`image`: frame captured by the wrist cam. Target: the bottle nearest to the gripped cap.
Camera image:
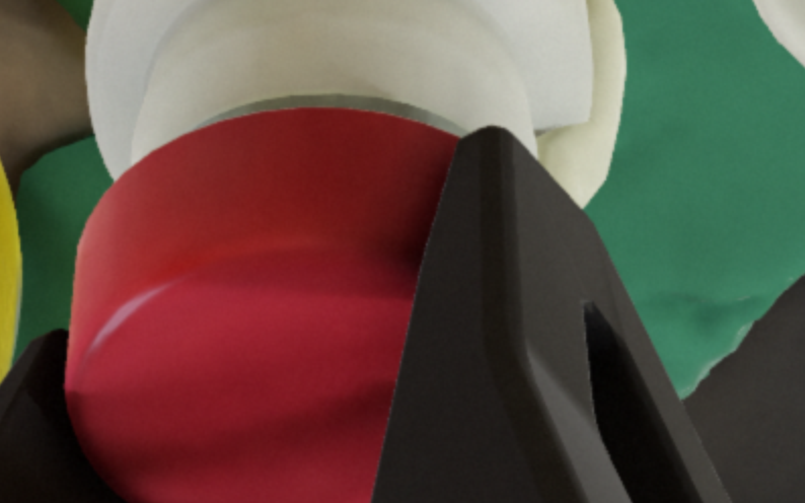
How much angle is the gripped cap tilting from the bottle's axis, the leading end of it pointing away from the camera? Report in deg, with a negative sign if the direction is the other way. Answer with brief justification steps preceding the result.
Leading end at (322, 284)
10 mm back along its center line: (320, 383)
If it were straight, that would be at (317, 372)
The difference has a component of 12.4 px further from the camera
At about 9.82 px/mm, that's 12.4 / 9.82 = 1.3 mm
Its tail end leans asin(1.3 / 10) = 7° that way, so its leading end points nearer to the camera
Answer: -7
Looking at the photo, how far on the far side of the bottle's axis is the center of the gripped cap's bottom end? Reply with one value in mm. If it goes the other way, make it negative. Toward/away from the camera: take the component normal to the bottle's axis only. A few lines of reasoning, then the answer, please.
Leading end at (322, 284), bottle at (339, 260)
Gap along the axis ≈ 4.6 mm
Pushed straight on, it lands at (324, 247)
Its miss has a component of 12.6 px nearer to the camera
Scale that way ≈ 9.65 px/mm
Offset = 12.6 / 9.65 = 1.3 mm
Answer: -1.3
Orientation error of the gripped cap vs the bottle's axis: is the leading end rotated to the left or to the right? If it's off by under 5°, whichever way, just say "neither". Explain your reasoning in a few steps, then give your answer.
Leading end at (322, 284)
10 mm back along its center line: (320, 383)
If it were straight, that would be at (317, 372)
The difference has a component of 3.4 px to the right
At about 13.41 px/mm, that's 3.4 / 13.41 = 0.3 mm
Its tail end leans asin(0.3 / 10) = 2° that way, so its leading end points to the left
Answer: neither
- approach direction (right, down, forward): [0.01, -0.65, 0.76]
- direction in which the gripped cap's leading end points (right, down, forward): [-0.01, -0.74, 0.68]
